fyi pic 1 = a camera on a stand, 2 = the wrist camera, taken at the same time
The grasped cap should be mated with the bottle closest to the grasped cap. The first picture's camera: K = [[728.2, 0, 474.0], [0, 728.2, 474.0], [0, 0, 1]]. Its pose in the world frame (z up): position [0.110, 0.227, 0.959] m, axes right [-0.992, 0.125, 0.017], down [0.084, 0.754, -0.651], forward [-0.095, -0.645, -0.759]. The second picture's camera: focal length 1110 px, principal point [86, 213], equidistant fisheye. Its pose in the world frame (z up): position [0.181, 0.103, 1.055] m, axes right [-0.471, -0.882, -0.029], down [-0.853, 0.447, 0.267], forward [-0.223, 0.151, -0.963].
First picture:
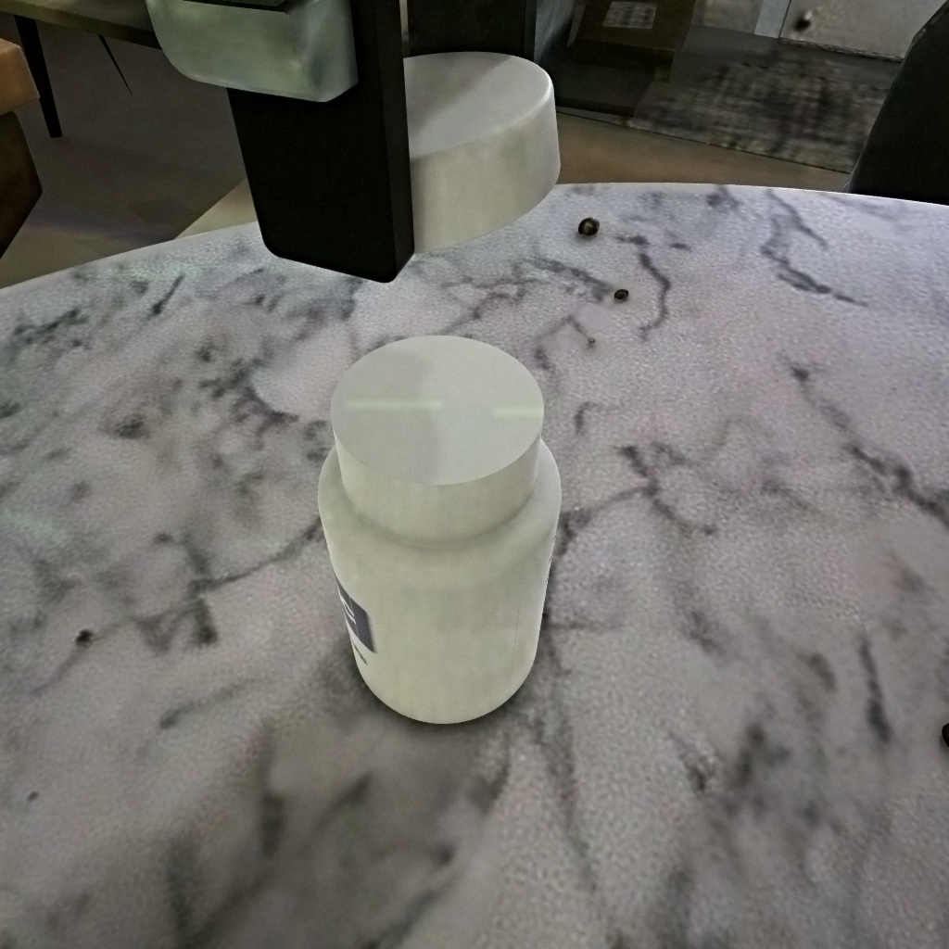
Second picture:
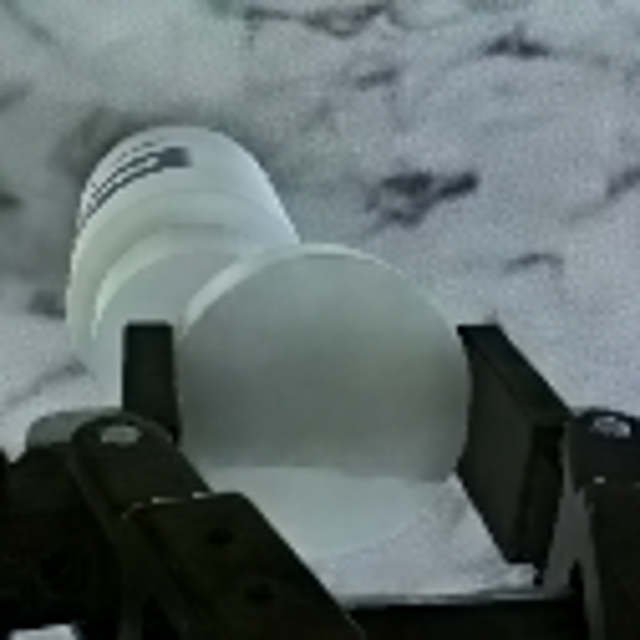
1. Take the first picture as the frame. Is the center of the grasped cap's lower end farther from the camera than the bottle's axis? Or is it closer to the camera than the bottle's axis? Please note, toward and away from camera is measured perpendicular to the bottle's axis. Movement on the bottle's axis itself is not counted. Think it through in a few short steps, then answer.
The first picture: leading end at [421, 186], bottle at [438, 402]
The second picture: leading end at [306, 390], bottle at [200, 354]
Let g be the gap along the axis, d the offset away from the first picture's camera, and s the offset to the right in the first picture
s ≈ -1.7 mm
In the first picture it looks 36.2 mm out along the axis: 0.72 g + 0.69 d + 0.01 s = 36.2
In the second picture it looks 15.4 mm across the axis (right is positive): 0.97 d + 0.23 s = 15.4
Solving: g = 34.7 mm, d = 16.3 mm
=> Farther

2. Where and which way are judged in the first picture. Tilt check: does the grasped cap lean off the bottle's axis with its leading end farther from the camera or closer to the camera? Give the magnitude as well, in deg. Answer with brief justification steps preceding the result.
Leading end at [421, 186]
10 mm back along its center line: [408, 125]
If it were straight, that would be at [418, 126]
The difference has a component of 2.1 px farther from the camera
At about 2.82 px/mm, that's 2.1 / 2.82 = 0.7 mm
Its back end leans asin(0.7 / 10) = 4° that way, so its leading end points closer to the camera
=> 4 deg closer

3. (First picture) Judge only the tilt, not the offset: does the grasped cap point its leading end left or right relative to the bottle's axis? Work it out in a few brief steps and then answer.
Leading end at [421, 186]
10 mm back along its center line: [408, 125]
If it were straight, that would be at [418, 126]
The difference has a component of 10.2 px left
At about 6.33 px/mm, that's 10.2 / 6.33 = 1.6 mm
Its back end leans asin(1.6 / 10) = 9° that way, so its leading end points right
=> Right
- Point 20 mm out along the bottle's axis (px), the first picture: [435, 316]
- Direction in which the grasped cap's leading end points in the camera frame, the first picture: [0.15, 0.69, 0.71]
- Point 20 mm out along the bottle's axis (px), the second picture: [208, 399]
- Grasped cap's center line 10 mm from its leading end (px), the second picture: [317, 407]
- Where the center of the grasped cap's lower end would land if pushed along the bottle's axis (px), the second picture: [277, 313]
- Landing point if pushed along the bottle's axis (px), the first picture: [427, 347]
